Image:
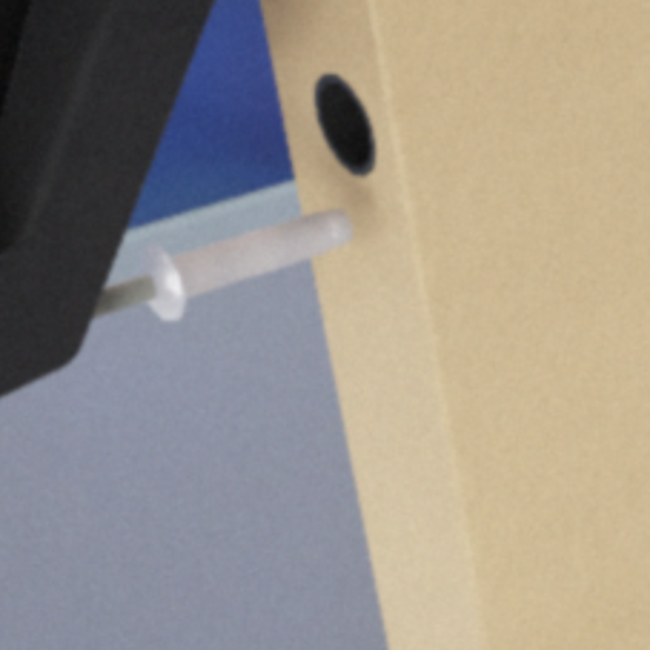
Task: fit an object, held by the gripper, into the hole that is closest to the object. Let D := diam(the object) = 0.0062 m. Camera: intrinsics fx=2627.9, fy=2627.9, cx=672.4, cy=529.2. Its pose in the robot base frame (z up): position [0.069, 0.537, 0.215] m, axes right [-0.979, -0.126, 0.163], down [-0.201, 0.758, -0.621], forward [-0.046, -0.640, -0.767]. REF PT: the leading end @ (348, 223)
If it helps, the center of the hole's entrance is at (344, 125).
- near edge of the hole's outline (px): (363, 116)
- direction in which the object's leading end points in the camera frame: [0.76, -0.33, 0.56]
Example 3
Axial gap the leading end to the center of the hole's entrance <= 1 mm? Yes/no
no
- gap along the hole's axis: 3.2 mm
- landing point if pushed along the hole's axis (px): (381, 209)
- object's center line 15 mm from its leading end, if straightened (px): (189, 290)
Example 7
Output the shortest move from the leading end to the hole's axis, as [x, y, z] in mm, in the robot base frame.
[4.2, -4.1, 4.5]
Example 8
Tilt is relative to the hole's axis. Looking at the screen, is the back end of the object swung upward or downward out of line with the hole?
upward
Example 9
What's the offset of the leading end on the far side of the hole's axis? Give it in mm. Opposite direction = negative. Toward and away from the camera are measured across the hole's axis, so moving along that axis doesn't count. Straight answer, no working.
-0.2
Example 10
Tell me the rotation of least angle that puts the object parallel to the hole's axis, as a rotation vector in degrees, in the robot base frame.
[-4, 4, 1]
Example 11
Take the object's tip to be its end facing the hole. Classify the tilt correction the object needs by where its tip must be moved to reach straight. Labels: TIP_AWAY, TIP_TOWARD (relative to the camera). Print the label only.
TIP_TOWARD
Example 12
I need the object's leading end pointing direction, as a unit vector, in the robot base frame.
[-0.70, -0.71, -0.11]
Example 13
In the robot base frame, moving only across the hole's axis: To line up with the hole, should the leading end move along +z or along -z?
+z
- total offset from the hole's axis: 7.4 mm
